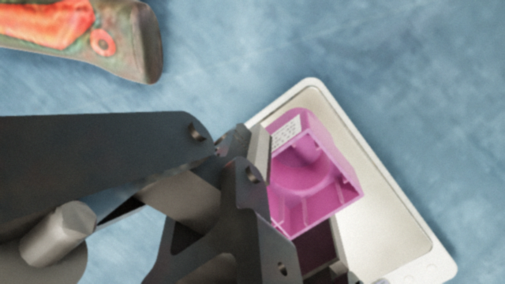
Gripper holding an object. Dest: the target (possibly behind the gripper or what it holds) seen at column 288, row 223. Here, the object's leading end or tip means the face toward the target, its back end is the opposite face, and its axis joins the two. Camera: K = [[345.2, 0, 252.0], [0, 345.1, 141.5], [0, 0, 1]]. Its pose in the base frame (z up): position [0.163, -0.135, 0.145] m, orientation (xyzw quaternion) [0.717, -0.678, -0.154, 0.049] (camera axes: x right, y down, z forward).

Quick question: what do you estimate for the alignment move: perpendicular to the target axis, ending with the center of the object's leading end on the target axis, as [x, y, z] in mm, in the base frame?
[-33.1, -10.7, 0.0]
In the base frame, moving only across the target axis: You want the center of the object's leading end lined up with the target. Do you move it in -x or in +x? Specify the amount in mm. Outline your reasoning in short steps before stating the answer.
Move right ≈ 14.6 mm, along [-0.12, -0.99, 0.00]
Move away from the camera ≈ 31.6 mm, along [-0.99, 0.12, 0.00]
x: 14.6 × -0.12 + 31.6 × -0.99 = -33.0 mm
Final answer: -x, 33.0 mm
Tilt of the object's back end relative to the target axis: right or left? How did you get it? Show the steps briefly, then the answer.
Leading end at (268, 162)
10 mm back along its center line: (267, 172)
If it were straight, that would be at (265, 170)
The difference has a component of 2.2 px right
At about 2.36 px/mm, that's 2.2 / 2.36 = 0.9 mm
Its back end leans asin(0.9 / 10) = 5° that way, so its leading end points left
Final answer: Right
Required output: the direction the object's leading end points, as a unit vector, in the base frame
[0.13, 0.08, -0.99]
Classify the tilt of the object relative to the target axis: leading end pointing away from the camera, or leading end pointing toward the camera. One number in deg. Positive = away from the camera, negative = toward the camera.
-7
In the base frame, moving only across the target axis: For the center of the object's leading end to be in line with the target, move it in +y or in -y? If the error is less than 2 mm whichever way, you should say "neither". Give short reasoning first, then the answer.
Move right ≈ 14.6 mm, along [-0.12, -0.99, 0.00]
Move away from the camera ≈ 31.6 mm, along [-0.99, 0.12, 0.00]
y: 14.6 × -0.99 + 31.6 × 0.12 = -10.7 mm
Final answer: -y
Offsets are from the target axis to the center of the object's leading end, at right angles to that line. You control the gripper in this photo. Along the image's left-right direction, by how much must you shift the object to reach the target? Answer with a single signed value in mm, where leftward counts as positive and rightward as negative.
-14.6 mm
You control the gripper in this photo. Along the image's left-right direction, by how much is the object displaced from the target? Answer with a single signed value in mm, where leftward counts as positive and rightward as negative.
+14.6 mm
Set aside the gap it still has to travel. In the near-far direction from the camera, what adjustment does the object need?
Move it farther from the camera.
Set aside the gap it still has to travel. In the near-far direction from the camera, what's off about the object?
It's too near the camera.
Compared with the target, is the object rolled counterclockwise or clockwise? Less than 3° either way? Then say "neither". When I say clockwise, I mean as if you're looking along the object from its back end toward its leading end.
neither
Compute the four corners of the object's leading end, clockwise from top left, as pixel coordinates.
(200, 176), (302, 99), (341, 147), (239, 215)
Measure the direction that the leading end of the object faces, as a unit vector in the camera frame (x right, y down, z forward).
[0.08, -0.40, 0.91]
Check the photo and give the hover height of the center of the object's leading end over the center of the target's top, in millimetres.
5.6 mm
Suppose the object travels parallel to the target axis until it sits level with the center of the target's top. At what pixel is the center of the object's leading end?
(269, 158)
